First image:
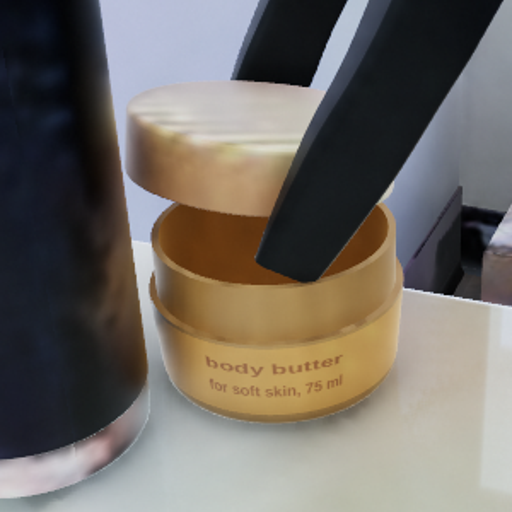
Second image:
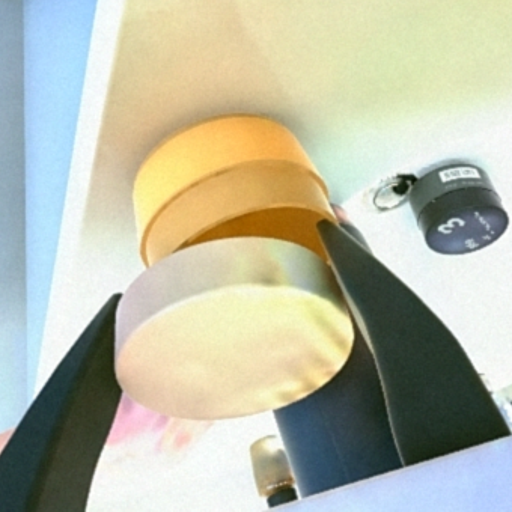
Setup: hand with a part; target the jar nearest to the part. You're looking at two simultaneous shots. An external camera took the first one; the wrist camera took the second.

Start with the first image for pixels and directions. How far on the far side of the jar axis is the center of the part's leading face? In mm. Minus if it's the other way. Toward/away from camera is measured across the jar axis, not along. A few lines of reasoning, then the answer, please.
The first image: leading end at [261, 174], jar at [274, 227]
The second image: leading end at [229, 310], jar at [251, 266]
Let g be the gap along the axis, d the offset away from the first image's camera, and s the offset to the right in the first image
s ≈ -2.6 mm
In the first image it looks 14.5 mm out along the axis: 0.89 g + 0.46 d = 14.5
In the second image it looks -11.5 mm across the axis (right is positive): -1.0 d + 0.04 s = -11.5
Solving: g = 10.4 mm, d = 11.4 mm
Answer: 11.4
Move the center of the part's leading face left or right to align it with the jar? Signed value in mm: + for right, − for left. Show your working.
Leading end at [261, 174], jar at [274, 227]
Gap along the axis ≈ 10.5 mm
Pushed straight on, it lands at [263, 208]
Its miss has a component of 9.8 px left
Scale that way ≈ 3.69 px/mm
Offset = 9.8 / 3.69 = 2.7 mm
Answer: 2.7
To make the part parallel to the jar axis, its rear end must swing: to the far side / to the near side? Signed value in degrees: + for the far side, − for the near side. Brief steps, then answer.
If it were straight, the part would be seen about 65° from end-on
It's seen about 73° from end-on
Its rear end leans 73 - 65 = 8° to the far side, so its leading end points to the near side
Answer: -8
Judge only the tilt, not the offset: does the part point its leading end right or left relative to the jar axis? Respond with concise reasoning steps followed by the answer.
Leading end at [261, 174]
10 mm back along its center line: [263, 138]
If it were straight, that would be at [258, 139]
The difference has a component of 4.5 px right
At about 3.76 px/mm, that's 4.5 / 3.76 = 1.2 mm
Its rear end leans asin(1.2 / 10) = 7° that way, so its leading end points left
Answer: Left
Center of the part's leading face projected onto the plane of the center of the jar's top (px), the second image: [220, 282]
